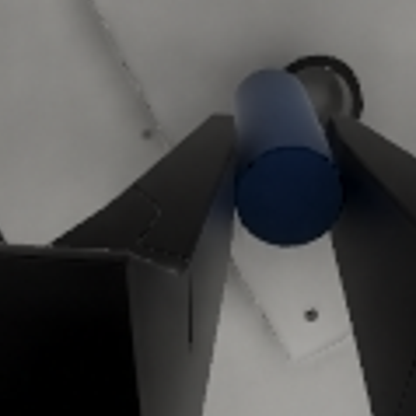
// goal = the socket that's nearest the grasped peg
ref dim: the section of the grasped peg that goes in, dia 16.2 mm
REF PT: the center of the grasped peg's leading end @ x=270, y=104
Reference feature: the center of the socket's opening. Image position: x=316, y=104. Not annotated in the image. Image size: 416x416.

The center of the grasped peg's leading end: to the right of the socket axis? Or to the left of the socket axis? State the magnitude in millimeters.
Left, 11.0 mm
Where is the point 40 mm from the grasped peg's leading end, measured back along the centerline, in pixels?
x=285, y=172
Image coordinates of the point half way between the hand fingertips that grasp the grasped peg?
x=271, y=143
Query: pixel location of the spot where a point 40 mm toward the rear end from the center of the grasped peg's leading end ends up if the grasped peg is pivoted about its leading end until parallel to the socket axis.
x=312, y=130
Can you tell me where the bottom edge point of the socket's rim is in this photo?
x=315, y=142
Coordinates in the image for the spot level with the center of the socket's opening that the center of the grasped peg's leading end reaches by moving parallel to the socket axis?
x=268, y=102
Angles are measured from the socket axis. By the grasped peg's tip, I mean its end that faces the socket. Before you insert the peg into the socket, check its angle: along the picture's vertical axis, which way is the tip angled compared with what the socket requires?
Up
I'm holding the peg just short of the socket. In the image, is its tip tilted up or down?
Up
